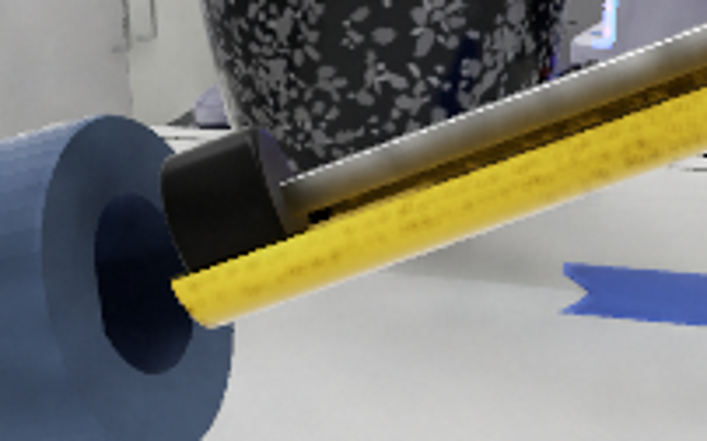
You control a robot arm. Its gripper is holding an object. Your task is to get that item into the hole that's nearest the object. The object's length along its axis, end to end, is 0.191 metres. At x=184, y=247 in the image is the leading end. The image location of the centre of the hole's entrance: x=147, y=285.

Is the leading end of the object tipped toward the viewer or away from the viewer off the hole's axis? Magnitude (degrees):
Toward, 13°

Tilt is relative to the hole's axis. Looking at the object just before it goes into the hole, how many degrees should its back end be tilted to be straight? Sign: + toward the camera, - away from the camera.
+13°

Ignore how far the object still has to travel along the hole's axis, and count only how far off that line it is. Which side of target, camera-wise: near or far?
Near.

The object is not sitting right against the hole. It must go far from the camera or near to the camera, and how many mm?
Far from the camera, by 2 mm.

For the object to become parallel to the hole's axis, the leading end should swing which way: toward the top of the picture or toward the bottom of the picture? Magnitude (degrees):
Up, 8°

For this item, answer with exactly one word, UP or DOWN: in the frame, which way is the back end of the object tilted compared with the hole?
UP

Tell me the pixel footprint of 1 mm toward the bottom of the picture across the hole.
9.8

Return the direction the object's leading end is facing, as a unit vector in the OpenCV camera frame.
[-0.92, 0.34, 0.21]

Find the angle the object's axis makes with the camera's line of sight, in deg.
73°

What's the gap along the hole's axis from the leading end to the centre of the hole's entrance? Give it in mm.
6 mm

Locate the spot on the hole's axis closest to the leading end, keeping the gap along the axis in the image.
x=199, y=274

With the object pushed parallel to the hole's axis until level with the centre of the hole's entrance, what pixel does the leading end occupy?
x=132, y=258

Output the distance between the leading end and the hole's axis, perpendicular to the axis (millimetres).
3 mm
